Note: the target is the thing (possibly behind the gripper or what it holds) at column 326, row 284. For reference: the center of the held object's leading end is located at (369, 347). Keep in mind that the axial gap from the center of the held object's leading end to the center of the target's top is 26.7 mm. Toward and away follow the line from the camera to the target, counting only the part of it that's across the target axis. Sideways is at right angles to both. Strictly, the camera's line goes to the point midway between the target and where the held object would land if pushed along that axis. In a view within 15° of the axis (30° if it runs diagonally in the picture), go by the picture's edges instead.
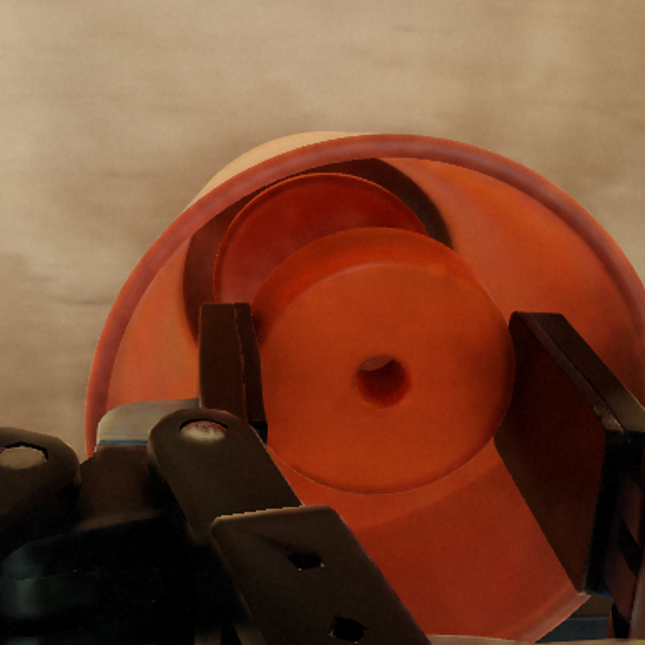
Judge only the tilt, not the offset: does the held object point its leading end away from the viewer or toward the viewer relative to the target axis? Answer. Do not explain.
Toward
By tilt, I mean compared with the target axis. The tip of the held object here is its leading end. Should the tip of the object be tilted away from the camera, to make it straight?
Yes
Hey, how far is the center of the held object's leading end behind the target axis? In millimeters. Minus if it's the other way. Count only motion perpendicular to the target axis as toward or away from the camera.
+3
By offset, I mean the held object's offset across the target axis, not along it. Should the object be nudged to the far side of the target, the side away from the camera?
No
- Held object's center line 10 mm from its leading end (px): (381, 379)
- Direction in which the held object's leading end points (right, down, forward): [-0.02, -0.36, 0.93]
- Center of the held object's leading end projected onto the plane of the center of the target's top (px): (349, 297)
